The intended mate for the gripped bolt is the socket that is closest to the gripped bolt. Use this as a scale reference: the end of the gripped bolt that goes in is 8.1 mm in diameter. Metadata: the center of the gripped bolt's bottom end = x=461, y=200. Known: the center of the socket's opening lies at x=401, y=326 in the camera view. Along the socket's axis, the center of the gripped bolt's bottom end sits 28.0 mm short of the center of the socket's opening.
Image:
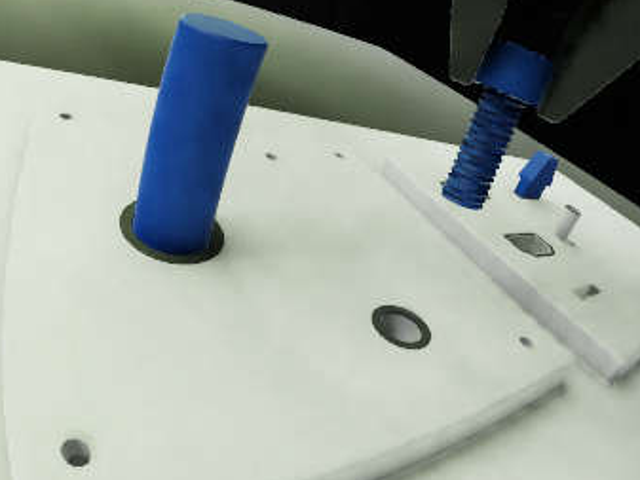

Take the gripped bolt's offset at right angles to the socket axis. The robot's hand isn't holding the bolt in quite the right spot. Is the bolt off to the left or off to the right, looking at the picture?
It's off to the left.
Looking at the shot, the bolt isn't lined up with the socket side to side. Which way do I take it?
Right
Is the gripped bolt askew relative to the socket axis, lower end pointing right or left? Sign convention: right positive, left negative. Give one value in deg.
4
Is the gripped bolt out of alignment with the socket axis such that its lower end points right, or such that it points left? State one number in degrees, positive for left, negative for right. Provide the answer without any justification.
-4
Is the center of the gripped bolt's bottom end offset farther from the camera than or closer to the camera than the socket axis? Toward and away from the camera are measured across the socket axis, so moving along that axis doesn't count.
farther
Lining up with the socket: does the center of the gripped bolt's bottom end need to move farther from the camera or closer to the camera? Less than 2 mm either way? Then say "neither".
closer
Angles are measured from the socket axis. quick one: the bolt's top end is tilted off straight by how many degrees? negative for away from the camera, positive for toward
-5°
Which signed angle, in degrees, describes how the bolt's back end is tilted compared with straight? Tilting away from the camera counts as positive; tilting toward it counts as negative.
+5°
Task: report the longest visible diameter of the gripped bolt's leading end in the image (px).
45 px
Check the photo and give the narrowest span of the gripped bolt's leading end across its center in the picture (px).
11 px
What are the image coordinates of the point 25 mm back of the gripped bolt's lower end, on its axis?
x=515, y=69
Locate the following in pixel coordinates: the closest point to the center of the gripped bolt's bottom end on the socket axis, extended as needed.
x=464, y=208
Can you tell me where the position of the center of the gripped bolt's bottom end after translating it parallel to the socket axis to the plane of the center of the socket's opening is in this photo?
x=400, y=315
